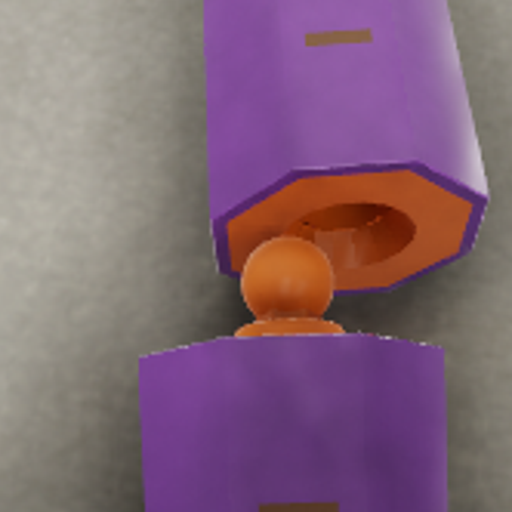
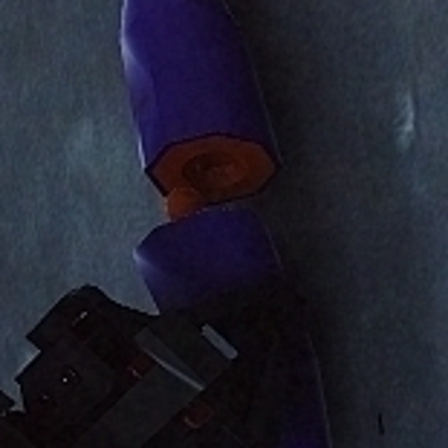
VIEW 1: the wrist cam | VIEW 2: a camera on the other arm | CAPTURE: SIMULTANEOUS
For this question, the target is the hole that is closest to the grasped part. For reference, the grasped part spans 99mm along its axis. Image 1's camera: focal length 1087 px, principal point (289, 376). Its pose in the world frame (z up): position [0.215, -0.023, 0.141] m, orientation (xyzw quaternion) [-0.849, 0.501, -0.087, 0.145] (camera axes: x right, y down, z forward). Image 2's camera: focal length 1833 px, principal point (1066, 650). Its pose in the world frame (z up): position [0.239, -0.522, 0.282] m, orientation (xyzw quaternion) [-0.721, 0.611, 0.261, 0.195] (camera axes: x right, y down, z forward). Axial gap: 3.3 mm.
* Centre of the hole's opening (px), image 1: (347, 237)
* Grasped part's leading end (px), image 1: (286, 238)
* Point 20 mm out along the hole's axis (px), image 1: (365, 384)
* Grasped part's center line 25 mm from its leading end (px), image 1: (293, 447)
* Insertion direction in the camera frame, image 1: [-0.09, -0.93, 0.35]
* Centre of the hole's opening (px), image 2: (214, 169)
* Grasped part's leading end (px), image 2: (179, 190)
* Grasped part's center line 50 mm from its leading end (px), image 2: (248, 351)
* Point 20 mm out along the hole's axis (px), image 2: (230, 230)
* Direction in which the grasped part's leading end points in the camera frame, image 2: [-0.41, -0.91, 0.04]
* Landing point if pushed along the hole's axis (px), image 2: (176, 180)
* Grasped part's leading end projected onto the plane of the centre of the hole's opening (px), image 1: (283, 214)
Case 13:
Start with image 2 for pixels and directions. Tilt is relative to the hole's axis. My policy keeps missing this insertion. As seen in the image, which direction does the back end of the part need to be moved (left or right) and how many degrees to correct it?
Left, 9 degrees
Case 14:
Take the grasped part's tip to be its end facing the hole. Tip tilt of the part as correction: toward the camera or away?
As correction, the tip should be tilted 9° away from the camera.
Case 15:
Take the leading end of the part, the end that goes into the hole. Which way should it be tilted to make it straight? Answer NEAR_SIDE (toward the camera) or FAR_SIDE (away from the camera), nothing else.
FAR_SIDE
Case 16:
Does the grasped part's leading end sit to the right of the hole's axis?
No
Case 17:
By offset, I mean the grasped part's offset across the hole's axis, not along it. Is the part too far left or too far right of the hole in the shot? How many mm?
Left, 10.3 mm
